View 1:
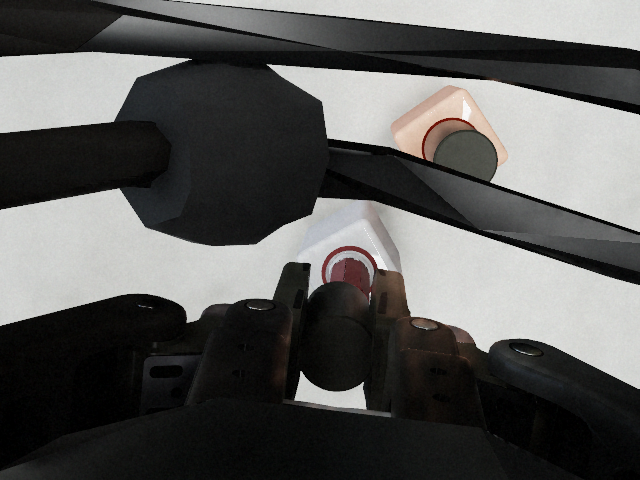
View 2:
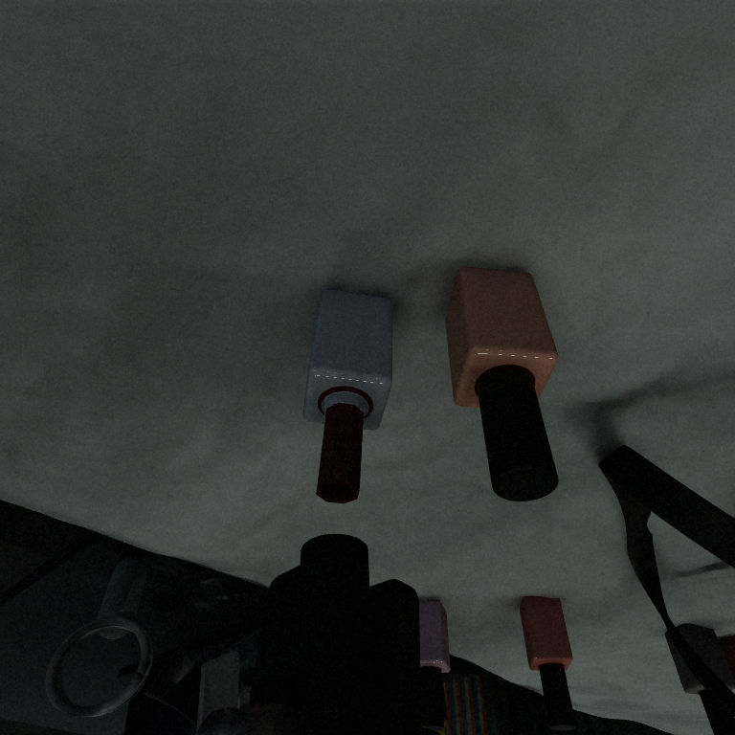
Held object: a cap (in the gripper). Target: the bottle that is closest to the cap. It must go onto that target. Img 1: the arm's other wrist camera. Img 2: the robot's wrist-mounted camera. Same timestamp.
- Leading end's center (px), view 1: (337,313)
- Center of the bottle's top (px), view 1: (347,304)
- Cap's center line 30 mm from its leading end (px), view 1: (336,347)
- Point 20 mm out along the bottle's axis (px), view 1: (344,328)
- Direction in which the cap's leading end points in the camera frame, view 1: [0.03, -0.15, 0.99]
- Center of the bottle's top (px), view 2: (337,492)
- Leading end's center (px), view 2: (334,550)
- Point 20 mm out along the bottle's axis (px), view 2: (331,561)
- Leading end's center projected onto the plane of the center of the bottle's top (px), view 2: (340,484)
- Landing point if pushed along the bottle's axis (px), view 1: (340,291)
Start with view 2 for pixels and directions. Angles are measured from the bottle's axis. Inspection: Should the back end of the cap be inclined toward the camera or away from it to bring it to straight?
The back end should be inclined 2° away from the camera.
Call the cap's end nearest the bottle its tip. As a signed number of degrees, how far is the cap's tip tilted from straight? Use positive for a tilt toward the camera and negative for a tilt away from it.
-2°
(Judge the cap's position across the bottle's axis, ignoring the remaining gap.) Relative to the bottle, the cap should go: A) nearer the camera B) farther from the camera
B
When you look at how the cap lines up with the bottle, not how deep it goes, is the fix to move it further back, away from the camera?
Yes
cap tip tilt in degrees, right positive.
-4
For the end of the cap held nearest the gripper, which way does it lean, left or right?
right
